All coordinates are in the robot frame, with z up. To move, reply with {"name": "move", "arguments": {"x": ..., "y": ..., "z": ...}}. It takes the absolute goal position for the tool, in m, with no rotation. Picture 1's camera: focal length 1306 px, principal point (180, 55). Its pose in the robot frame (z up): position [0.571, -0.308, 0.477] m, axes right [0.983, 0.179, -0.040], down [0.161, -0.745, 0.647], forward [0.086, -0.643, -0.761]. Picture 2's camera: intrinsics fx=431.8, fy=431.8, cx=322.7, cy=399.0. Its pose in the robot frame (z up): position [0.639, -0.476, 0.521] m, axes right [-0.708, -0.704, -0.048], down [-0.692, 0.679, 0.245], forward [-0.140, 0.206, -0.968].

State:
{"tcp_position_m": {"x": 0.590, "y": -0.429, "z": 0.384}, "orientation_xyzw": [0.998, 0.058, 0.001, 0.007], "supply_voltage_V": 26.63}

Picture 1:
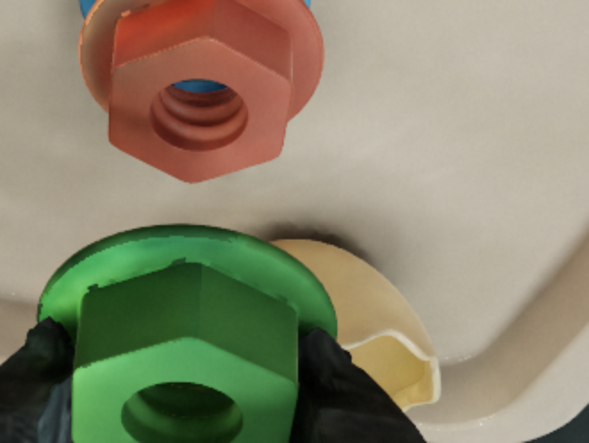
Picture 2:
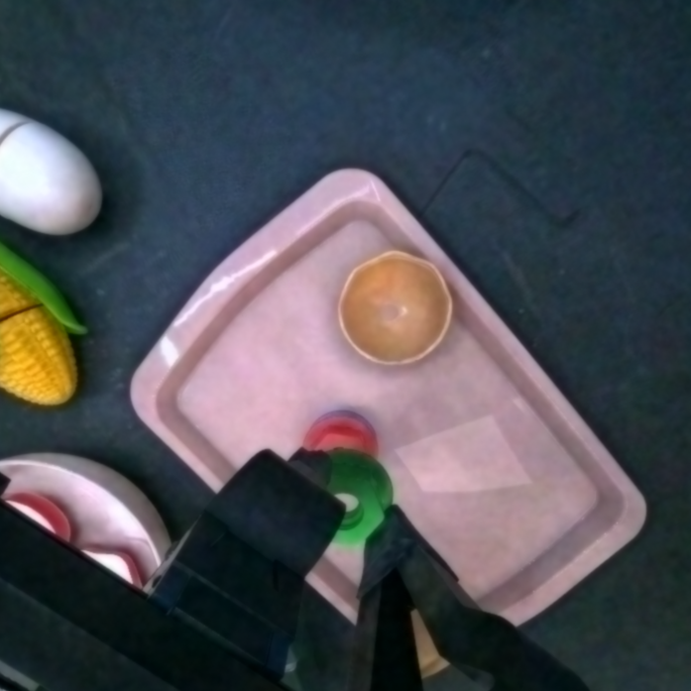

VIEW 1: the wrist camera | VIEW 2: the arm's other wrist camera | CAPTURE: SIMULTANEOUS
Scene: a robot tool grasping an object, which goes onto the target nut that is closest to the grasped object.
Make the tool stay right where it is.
{"name": "move", "arguments": {"x": 0.590, "y": -0.429, "z": 0.384}}

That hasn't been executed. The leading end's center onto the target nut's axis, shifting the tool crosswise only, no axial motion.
{"name": "move", "arguments": {"x": 0.590, "y": -0.427, "z": 0.384}}
